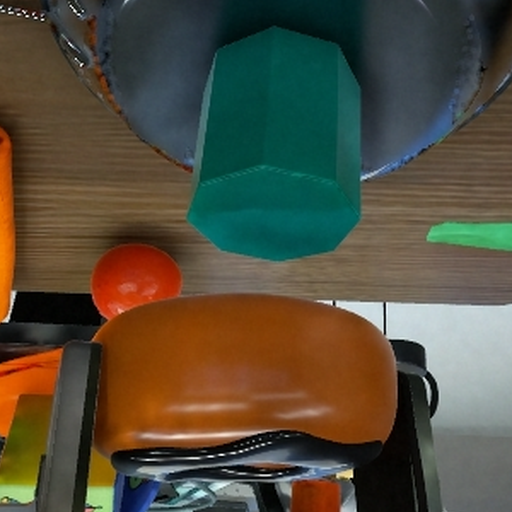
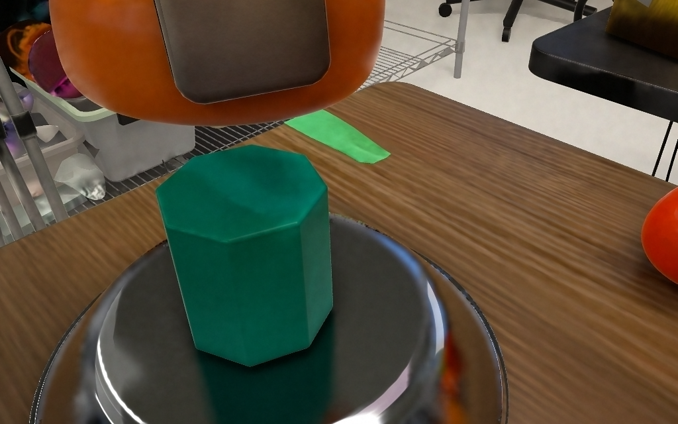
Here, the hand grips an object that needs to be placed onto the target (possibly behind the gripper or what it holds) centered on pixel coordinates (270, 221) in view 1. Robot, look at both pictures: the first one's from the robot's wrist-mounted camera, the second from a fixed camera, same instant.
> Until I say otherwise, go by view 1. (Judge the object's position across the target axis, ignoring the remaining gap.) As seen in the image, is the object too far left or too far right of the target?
Too far left
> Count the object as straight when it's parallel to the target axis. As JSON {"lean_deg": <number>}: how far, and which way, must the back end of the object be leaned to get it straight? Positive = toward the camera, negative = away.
{"lean_deg": 4.0}
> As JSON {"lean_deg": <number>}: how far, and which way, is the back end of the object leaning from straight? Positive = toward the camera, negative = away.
{"lean_deg": -4.0}
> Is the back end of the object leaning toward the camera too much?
No
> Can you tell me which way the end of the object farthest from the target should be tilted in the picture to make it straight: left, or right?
Left
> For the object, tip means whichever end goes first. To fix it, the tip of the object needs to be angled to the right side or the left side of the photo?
It needs to be angled to the right side.
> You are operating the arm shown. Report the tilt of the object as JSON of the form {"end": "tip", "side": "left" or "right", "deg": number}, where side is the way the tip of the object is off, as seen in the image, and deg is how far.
{"end": "tip", "side": "left", "deg": 3.5}
